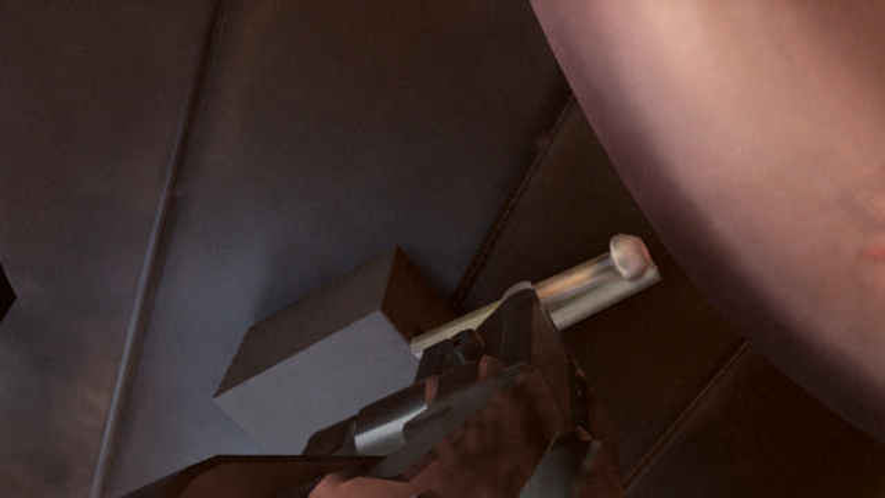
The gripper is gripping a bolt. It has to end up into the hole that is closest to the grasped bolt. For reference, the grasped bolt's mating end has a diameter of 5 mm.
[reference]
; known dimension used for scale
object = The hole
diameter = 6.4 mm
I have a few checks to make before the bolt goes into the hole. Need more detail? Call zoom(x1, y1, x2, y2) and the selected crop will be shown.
zoom(380, 270, 530, 420)
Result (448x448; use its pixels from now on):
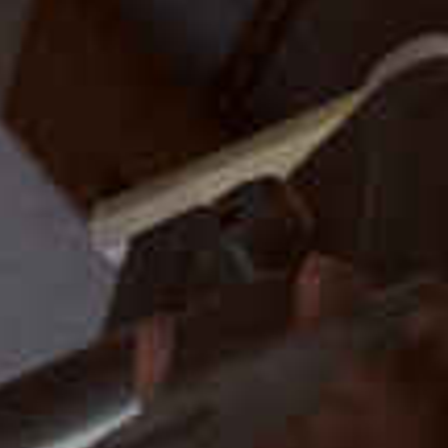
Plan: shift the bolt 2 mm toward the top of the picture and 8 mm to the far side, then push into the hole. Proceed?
No. Swing the bolt's rear end 3° toward the top of the picture and 5° to the far side, pivoting on its leading end. Then make that move, and guide it straight in.
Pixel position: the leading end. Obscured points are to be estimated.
(107, 236)
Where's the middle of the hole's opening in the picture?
(124, 204)
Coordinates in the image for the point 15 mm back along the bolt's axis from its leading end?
(276, 164)
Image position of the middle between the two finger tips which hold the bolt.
(434, 69)
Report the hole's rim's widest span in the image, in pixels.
81 px
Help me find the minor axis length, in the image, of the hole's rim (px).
34 px
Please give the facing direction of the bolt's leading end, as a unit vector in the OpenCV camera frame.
[-0.81, 0.40, 0.42]
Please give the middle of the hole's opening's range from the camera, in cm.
16.6 cm
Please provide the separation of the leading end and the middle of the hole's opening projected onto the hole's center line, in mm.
1 mm
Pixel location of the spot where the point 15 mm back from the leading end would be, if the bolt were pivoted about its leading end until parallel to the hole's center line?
(277, 152)
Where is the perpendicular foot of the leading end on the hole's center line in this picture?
(139, 197)
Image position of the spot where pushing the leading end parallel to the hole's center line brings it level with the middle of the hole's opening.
(92, 244)
